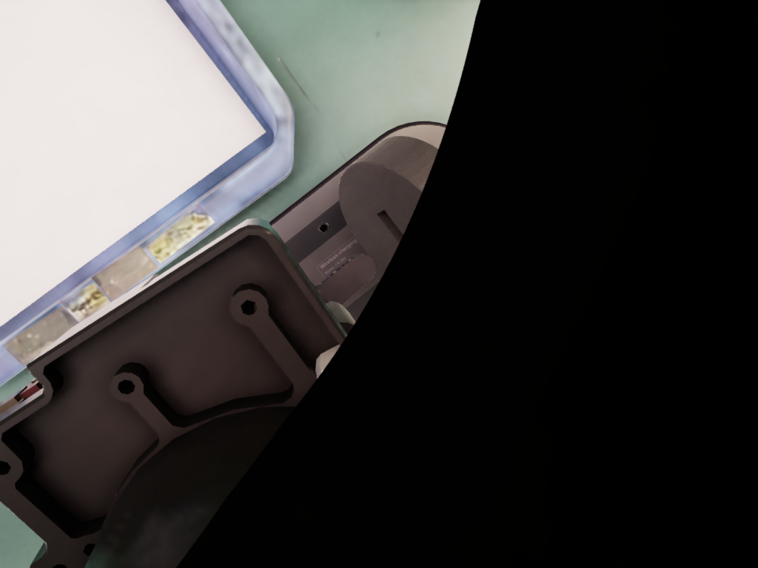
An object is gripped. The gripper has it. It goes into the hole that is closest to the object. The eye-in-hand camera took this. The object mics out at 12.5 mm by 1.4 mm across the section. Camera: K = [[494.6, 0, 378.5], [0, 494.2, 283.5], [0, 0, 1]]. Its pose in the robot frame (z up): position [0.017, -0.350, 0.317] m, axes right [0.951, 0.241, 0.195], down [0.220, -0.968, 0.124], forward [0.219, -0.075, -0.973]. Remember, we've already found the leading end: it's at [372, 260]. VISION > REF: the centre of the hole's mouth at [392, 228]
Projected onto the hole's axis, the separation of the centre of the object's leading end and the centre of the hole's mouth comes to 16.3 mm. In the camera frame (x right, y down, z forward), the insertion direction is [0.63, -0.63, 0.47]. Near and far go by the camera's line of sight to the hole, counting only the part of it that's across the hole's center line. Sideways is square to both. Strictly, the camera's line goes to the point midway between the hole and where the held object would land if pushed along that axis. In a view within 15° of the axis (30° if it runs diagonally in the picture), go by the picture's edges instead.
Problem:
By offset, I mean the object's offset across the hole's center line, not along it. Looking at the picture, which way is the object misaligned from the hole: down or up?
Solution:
Down
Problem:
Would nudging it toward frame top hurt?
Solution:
No
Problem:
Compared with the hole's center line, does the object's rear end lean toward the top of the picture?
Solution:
Yes
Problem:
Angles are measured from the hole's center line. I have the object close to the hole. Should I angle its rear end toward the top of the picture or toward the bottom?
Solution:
Bottom
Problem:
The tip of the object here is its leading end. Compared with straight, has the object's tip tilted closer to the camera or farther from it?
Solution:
Closer to the camera.
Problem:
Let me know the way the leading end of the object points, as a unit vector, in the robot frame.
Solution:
[0.62, 0.72, -0.31]
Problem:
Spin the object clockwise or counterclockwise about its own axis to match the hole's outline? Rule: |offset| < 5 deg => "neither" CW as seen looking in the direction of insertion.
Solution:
Counterclockwise
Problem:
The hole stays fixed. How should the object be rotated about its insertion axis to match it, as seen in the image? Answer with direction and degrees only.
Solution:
counterclockwise 8.0 degrees
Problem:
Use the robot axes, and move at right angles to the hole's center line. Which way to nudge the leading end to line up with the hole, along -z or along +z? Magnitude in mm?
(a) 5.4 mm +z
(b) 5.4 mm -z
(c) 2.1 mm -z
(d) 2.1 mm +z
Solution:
d
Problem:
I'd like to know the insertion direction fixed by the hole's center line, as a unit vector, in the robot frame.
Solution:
[0.56, 0.72, -0.41]
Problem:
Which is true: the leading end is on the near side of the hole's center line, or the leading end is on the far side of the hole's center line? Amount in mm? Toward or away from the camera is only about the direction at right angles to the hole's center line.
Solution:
Far side, 3.1 mm
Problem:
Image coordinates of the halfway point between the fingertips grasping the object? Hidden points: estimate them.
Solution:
[276, 348]
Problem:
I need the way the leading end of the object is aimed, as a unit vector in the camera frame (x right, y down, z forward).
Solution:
[0.70, -0.60, 0.39]
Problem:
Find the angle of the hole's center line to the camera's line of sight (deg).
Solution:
56.6 deg
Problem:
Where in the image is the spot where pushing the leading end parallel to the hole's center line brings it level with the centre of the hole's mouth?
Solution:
[396, 237]
